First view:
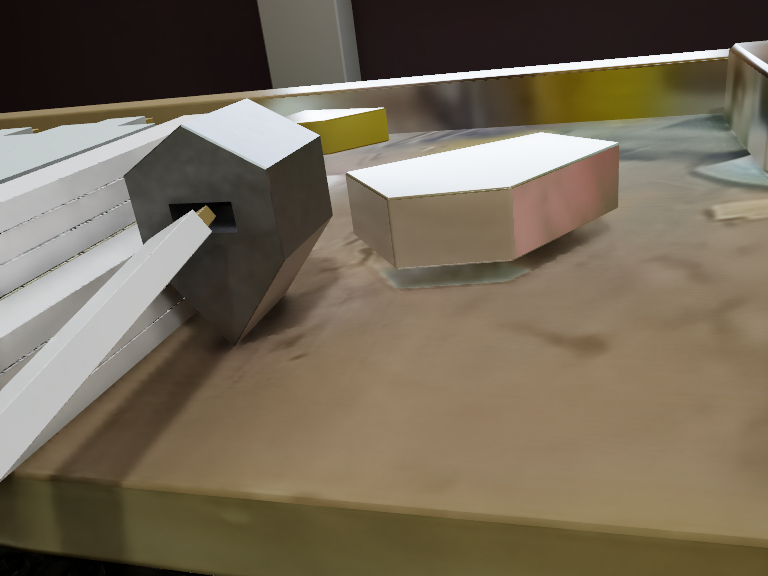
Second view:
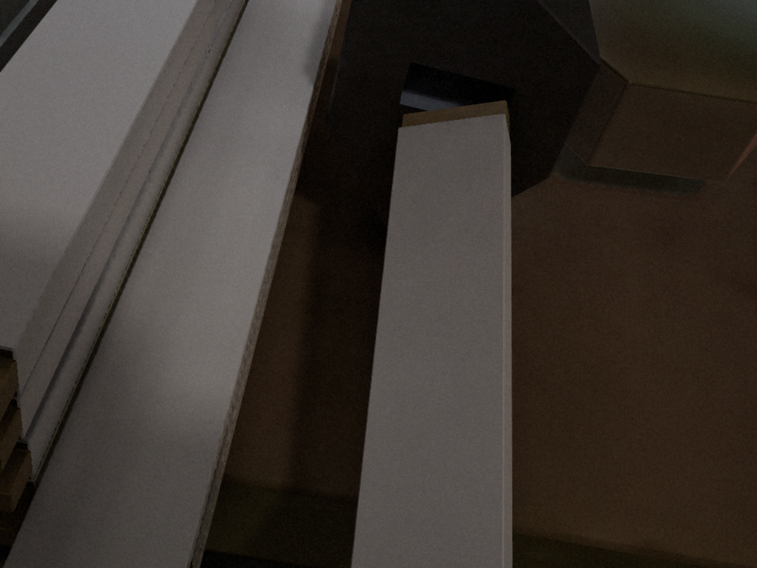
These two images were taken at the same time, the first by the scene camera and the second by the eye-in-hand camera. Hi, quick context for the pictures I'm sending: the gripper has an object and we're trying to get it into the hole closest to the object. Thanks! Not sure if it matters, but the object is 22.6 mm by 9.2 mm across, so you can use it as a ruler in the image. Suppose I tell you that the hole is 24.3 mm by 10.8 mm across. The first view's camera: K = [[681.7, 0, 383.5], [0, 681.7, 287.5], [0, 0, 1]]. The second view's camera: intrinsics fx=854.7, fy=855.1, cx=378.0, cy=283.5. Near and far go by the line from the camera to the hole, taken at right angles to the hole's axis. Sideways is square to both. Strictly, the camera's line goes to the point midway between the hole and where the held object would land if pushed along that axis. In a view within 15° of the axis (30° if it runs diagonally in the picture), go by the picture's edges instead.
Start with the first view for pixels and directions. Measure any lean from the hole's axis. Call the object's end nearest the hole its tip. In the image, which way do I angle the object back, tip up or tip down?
Tip down

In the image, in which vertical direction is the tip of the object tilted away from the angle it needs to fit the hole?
Up

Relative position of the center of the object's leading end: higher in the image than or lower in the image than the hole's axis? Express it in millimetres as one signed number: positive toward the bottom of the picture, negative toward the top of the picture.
-0.4

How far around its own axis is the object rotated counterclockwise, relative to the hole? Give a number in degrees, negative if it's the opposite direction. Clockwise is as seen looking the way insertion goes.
27.0

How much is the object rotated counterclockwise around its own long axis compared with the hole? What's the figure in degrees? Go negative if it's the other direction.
27.0
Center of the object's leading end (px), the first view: [189, 225]
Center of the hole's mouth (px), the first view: [202, 218]
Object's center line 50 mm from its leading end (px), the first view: [106, 316]
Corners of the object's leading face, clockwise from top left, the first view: [162, 234], [206, 204], [216, 216], [172, 245]
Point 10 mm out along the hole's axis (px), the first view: [187, 228]
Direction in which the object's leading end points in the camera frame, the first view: [0.22, -0.56, 0.79]
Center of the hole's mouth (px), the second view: [457, 96]
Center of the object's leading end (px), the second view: [455, 114]
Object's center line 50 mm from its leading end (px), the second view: [446, 302]
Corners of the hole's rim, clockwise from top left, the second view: [410, 62], [517, 88], [501, 128], [398, 103]
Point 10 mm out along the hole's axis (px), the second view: [456, 120]
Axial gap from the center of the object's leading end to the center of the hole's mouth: 8.2 mm
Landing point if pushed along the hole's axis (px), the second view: [456, 94]
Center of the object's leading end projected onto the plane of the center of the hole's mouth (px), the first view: [201, 217]
